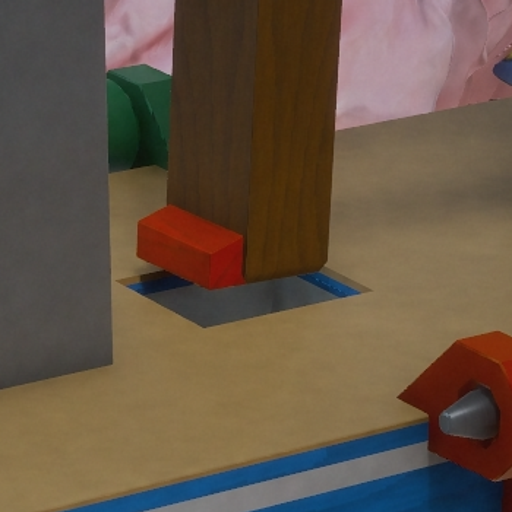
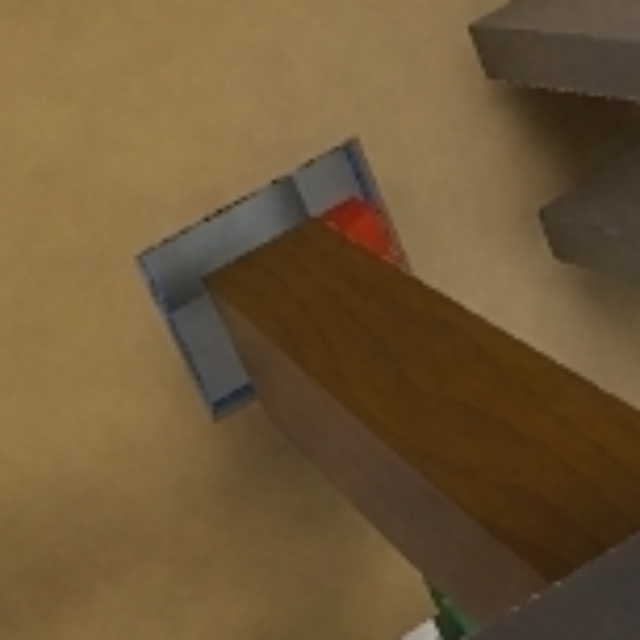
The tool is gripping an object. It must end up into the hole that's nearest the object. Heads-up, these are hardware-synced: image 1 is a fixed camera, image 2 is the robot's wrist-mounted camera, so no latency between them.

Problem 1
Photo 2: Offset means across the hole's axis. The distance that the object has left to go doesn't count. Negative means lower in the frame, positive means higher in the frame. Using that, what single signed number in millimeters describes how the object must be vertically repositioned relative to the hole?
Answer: +3 mm
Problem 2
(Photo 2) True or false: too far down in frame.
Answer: True
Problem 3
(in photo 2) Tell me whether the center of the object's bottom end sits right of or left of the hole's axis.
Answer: Right
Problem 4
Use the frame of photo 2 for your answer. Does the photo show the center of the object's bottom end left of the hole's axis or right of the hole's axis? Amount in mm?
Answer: 2 mm right
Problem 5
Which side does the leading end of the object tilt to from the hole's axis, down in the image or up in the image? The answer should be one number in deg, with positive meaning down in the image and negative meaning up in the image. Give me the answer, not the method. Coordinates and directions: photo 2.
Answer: -2.5
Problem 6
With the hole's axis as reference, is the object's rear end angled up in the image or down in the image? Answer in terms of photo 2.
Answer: Down
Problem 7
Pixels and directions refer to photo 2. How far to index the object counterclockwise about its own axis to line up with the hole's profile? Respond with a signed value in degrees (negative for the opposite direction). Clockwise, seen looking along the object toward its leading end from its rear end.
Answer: -0.8
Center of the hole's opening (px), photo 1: (244, 285)
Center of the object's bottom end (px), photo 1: (228, 264)
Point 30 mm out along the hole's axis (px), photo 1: (248, 101)
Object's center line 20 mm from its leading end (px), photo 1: (234, 141)
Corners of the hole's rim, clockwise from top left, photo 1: (116, 280), (281, 246), (372, 290), (204, 327)
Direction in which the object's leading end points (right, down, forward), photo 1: [-0.04, 0.95, 0.31]
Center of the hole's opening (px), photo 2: (285, 280)
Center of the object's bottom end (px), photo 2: (309, 303)
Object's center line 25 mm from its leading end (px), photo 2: (397, 370)
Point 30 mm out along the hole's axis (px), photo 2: (397, 346)
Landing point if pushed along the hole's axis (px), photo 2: (300, 298)
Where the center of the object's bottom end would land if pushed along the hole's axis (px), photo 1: (228, 280)
